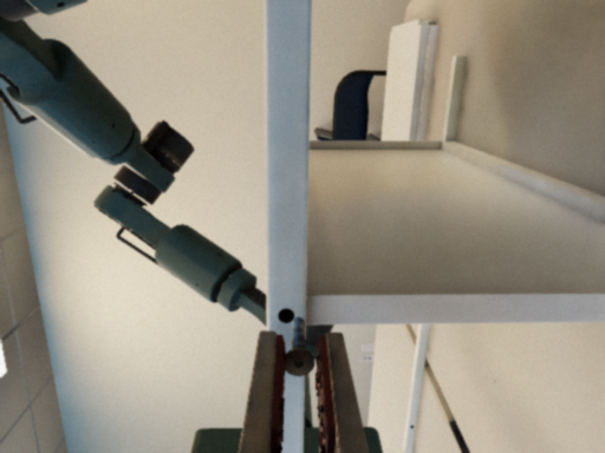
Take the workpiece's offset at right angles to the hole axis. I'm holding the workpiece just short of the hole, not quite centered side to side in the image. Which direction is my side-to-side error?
Rightward.
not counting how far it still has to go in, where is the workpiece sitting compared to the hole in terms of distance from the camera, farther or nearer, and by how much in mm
nearer, 2 mm
